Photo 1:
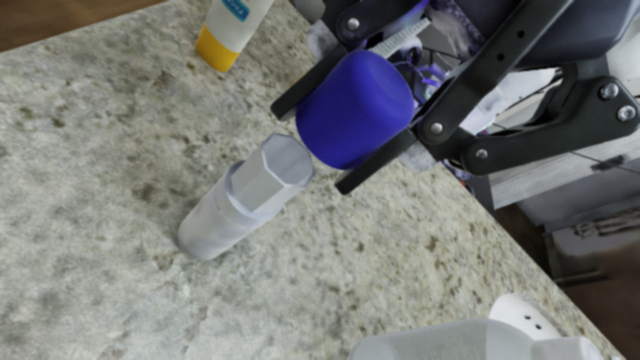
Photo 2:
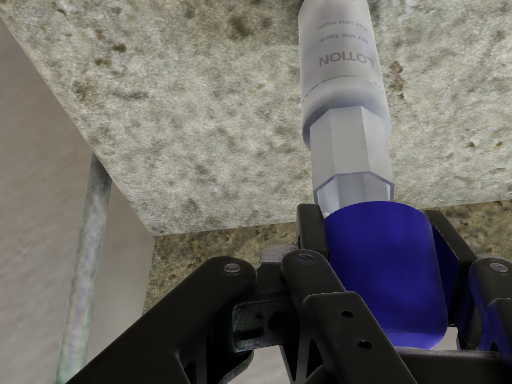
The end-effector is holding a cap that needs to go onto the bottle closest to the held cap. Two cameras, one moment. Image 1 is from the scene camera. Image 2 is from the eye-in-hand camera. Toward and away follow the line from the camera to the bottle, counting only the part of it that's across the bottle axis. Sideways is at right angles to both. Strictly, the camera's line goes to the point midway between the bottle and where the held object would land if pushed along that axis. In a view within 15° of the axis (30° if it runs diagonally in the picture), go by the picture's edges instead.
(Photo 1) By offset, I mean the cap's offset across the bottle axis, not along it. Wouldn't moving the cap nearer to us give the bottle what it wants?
Yes
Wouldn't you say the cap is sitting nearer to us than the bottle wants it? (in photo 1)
No
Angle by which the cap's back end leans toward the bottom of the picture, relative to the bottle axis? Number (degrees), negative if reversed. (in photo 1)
-2
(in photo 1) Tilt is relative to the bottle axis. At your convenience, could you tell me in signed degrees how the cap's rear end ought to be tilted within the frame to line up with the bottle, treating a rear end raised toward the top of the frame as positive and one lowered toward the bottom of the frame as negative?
-2°
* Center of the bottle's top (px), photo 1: (289, 159)
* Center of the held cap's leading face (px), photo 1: (329, 134)
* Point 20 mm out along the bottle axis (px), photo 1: (314, 137)
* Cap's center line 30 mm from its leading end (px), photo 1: (378, 90)
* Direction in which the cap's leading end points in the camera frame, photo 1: [-0.59, 0.45, 0.67]
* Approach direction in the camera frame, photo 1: [-0.61, 0.43, 0.67]
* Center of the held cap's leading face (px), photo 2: (372, 235)
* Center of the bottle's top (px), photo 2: (353, 197)
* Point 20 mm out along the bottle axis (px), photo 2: (358, 245)
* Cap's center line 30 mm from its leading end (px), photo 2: (382, 323)
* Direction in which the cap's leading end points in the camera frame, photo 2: [0.06, -0.78, 0.62]
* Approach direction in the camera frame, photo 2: [0.03, -0.79, 0.62]
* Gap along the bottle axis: 21 mm
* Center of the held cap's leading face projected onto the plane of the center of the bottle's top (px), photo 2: (365, 183)
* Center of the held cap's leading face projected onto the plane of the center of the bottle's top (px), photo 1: (302, 157)
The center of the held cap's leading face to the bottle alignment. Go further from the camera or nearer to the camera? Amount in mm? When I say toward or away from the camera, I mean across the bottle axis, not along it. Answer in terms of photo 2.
Further, 7 mm
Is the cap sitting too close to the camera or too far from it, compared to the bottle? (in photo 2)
Too close
